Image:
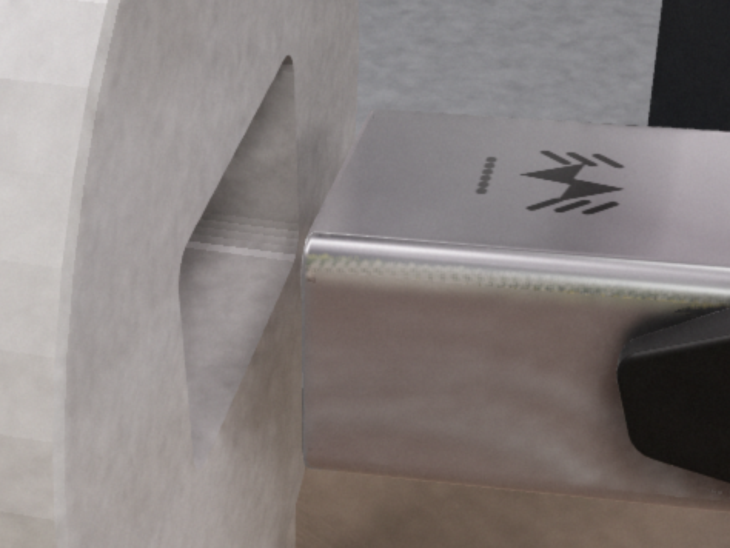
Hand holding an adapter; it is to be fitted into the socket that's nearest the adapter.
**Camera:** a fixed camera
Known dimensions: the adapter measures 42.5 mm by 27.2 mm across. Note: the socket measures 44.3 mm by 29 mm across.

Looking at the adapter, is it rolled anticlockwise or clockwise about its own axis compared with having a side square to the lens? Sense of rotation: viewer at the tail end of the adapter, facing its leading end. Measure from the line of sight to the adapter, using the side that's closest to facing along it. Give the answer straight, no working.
anticlockwise
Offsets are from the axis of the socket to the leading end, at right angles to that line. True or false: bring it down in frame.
False
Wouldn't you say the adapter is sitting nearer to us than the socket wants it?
No
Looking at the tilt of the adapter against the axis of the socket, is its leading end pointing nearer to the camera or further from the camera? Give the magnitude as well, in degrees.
1.8° nearer
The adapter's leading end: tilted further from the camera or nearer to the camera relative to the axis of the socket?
nearer
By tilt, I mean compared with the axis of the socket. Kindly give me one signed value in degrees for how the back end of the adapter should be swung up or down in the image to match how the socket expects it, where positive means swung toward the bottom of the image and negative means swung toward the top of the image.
+2.7°
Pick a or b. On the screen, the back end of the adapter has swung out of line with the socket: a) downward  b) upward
b
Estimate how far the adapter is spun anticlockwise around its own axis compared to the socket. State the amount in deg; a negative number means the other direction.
-11.1
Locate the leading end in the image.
(336, 279)
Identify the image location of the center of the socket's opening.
(245, 255)
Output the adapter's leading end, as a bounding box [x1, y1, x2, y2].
[296, 99, 371, 481]
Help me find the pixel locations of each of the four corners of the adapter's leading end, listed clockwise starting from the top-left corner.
(371, 99), (368, 306), (298, 481), (296, 244)
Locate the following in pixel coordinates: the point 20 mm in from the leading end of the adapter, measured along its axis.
(516, 294)
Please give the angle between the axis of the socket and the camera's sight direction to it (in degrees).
75.6
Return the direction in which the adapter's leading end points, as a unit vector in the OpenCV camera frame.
[-0.98, -0.10, 0.19]
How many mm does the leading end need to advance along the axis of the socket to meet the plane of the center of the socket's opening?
10.0 mm
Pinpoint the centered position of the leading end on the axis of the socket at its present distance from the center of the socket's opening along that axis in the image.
(333, 266)
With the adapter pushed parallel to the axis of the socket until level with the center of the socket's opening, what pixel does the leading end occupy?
(250, 268)
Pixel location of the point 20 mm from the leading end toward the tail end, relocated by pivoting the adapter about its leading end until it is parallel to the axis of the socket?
(515, 302)
